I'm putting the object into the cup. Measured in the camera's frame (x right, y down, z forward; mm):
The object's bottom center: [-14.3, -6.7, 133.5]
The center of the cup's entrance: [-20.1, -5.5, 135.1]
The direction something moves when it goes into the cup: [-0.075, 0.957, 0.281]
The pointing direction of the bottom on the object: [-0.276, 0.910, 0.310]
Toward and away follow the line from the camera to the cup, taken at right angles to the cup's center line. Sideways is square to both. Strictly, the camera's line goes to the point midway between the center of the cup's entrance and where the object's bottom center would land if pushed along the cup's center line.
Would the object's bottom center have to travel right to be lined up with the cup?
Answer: No
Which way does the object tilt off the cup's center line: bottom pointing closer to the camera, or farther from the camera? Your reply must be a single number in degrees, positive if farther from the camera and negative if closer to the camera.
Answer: +4
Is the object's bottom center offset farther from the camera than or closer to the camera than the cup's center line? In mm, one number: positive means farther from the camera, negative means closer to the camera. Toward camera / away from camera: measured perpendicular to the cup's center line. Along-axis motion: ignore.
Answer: -2
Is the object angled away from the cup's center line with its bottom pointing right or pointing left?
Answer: Left
